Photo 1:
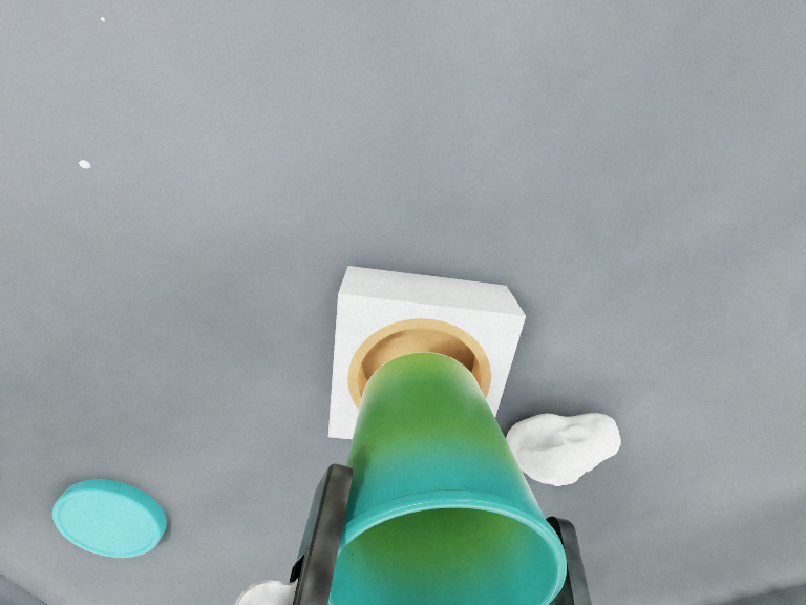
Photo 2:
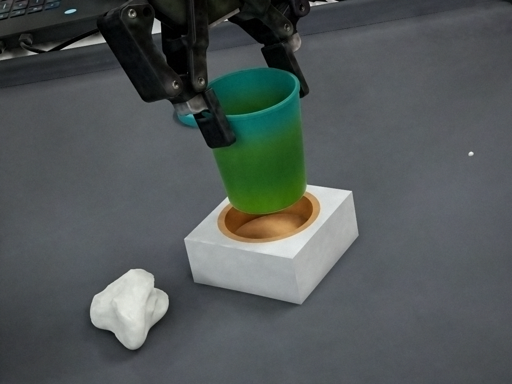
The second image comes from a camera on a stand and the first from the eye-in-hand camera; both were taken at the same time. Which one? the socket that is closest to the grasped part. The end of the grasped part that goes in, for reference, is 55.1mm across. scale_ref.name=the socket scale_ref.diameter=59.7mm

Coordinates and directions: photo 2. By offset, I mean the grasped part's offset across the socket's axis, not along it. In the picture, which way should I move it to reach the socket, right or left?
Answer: left
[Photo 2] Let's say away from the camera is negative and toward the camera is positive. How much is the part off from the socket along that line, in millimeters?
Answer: +1.0 mm
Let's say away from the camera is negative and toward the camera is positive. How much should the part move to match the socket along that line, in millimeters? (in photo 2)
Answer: -1.0 mm
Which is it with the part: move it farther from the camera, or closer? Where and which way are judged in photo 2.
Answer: Move it farther from the camera, 1.0 mm.
